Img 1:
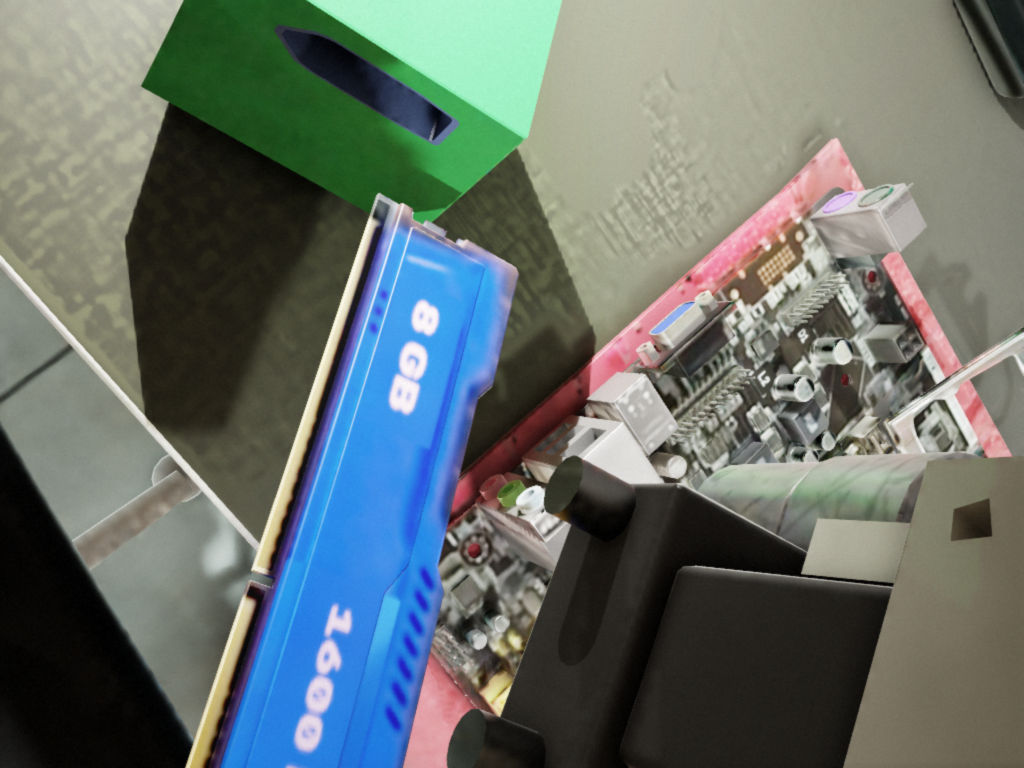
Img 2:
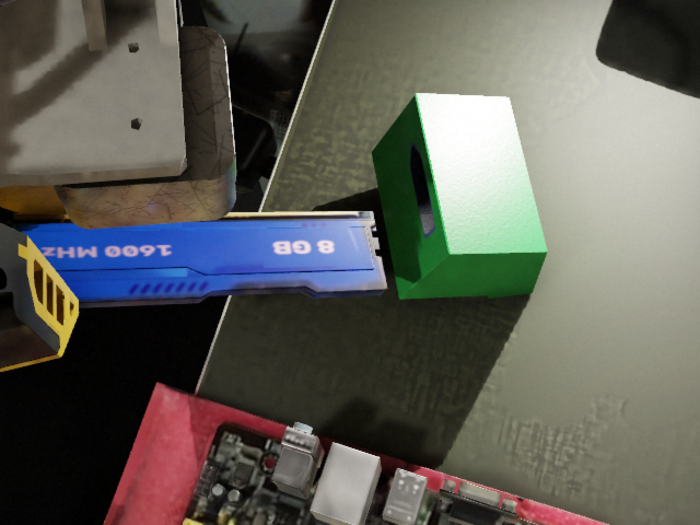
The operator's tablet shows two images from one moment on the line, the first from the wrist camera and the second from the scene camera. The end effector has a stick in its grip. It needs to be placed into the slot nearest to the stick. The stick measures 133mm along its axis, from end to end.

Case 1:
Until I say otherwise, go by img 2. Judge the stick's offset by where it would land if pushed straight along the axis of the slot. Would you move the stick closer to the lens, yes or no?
No

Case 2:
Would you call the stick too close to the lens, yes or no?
Yes

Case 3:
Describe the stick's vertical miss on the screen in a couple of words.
Too far down
